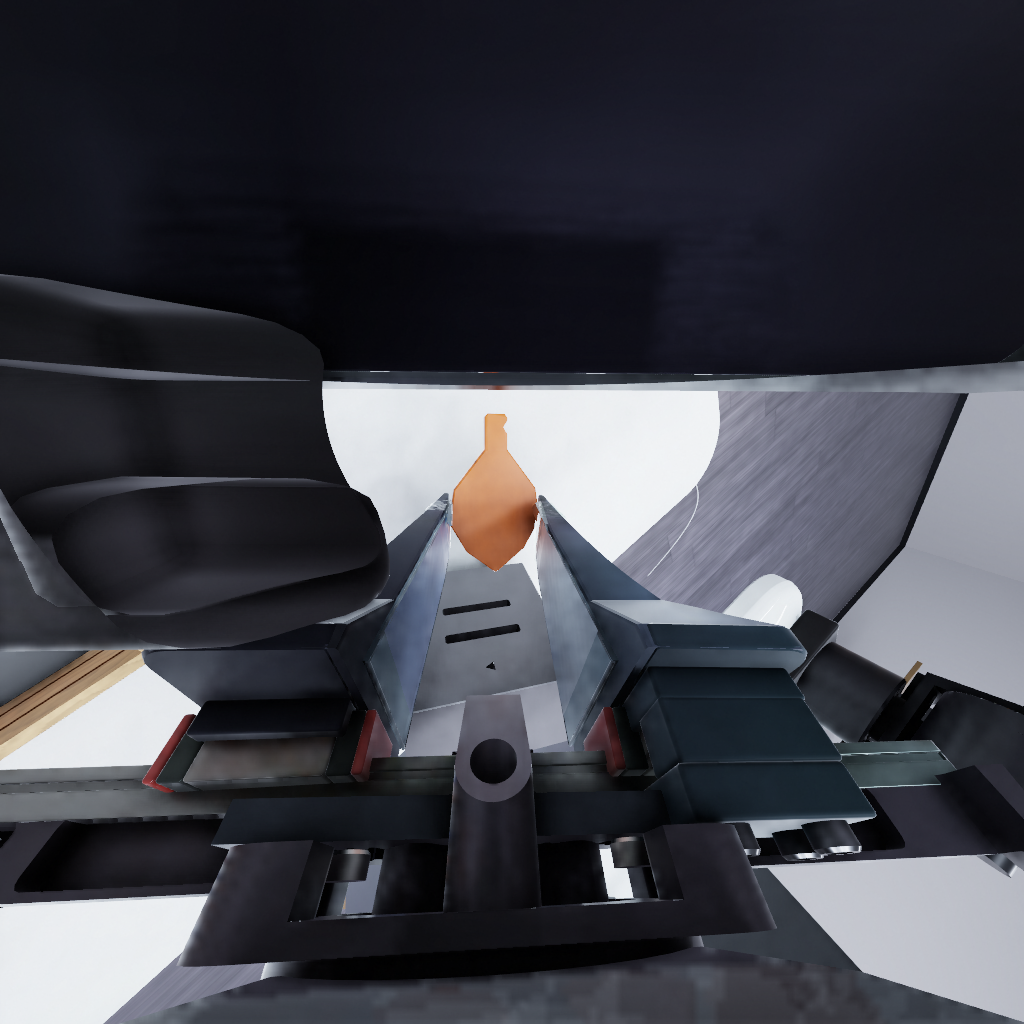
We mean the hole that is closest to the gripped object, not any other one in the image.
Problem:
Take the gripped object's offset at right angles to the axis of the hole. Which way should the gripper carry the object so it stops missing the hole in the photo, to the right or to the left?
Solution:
It should carry it to the left.

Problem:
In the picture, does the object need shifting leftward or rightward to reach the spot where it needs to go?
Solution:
It needs shifting leftward.

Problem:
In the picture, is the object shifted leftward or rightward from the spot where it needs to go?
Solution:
It's shifted rightward.

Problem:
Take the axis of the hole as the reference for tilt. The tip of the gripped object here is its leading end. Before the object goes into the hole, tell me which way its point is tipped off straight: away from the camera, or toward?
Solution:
Toward

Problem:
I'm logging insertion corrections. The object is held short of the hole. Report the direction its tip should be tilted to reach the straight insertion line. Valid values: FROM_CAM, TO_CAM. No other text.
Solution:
FROM_CAM

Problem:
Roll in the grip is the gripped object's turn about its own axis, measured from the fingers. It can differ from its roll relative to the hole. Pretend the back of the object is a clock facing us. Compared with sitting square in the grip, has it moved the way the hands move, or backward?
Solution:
It has moved backward, 12°.

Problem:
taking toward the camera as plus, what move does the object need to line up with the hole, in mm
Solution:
-1.7 mm

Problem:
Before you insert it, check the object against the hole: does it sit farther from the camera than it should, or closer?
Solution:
Closer

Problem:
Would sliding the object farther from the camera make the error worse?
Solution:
No
